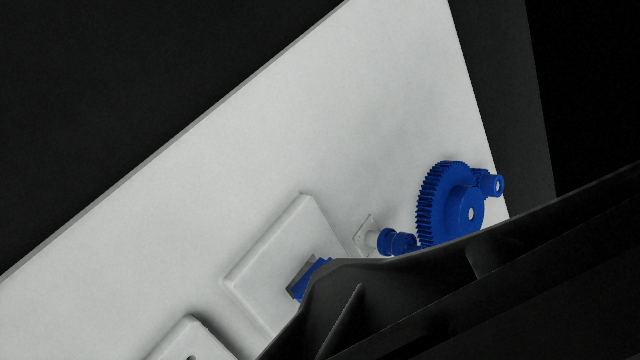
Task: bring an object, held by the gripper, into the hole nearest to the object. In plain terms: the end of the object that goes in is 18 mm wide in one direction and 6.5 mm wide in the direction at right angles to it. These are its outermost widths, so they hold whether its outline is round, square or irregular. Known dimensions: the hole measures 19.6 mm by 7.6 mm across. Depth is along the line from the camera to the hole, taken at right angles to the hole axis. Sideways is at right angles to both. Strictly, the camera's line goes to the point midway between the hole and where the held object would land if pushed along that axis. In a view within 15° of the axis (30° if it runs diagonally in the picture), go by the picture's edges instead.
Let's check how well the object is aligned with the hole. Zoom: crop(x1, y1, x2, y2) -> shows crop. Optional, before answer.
crop(240, 210, 340, 310)
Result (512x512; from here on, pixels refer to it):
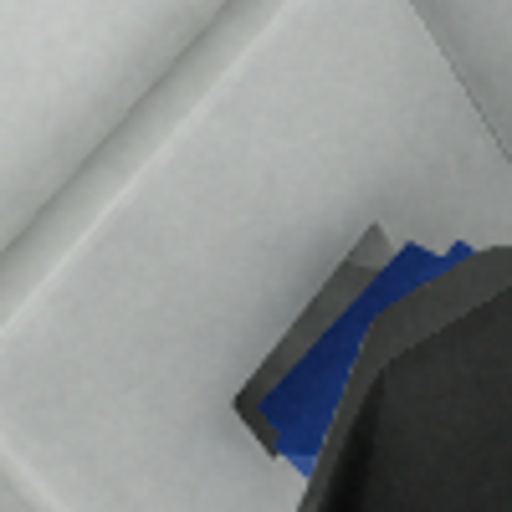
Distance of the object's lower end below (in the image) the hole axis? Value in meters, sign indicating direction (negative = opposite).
0.000
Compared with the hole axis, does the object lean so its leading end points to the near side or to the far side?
Far side
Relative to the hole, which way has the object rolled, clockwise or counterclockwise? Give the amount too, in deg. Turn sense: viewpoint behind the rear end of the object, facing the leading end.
3° counterclockwise
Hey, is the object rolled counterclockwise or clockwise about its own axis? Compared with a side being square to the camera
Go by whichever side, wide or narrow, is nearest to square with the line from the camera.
Clockwise
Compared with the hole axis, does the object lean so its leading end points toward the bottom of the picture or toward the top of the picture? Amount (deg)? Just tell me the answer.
6° up
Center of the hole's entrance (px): (327, 338)
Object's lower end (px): (359, 349)
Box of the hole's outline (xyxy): [231, 219, 415, 461]
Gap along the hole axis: 0.004 m
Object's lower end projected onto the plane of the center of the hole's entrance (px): (324, 336)
